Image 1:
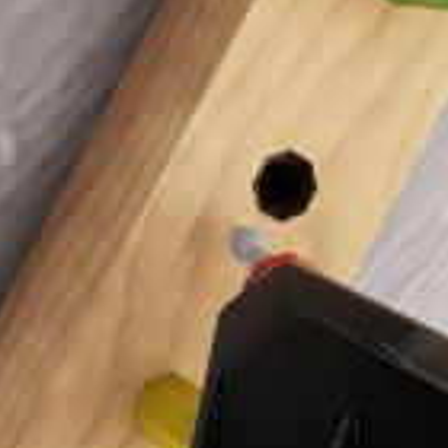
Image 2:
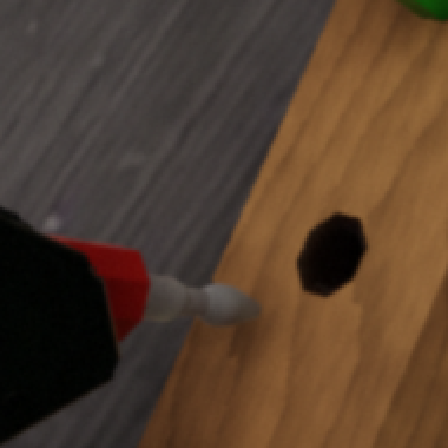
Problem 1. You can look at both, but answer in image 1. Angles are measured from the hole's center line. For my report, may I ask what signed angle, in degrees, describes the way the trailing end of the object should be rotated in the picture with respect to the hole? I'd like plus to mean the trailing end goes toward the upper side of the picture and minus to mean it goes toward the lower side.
+14°
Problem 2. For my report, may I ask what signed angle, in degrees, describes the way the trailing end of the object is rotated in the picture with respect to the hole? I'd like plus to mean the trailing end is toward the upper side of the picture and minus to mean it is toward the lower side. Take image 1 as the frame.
-14°
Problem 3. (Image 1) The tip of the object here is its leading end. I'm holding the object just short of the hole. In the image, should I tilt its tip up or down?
Down
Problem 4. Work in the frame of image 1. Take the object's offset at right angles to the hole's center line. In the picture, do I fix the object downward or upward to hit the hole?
Fix it upward in the picture.
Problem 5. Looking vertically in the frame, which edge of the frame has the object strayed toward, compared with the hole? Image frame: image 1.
The bottom edge
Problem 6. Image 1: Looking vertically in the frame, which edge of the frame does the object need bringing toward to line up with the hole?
The top edge
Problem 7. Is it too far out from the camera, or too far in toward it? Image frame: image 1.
Too far in toward the camera, 5.5 mm.
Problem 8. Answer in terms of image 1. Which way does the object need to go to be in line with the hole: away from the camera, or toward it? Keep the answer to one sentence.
It needs to go away from the camera.
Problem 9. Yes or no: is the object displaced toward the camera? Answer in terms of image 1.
Yes
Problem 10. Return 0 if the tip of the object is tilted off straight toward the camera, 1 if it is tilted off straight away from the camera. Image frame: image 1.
1
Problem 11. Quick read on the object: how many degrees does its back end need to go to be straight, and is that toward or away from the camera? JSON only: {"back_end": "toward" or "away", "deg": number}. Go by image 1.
{"back_end": "away", "deg": 3}
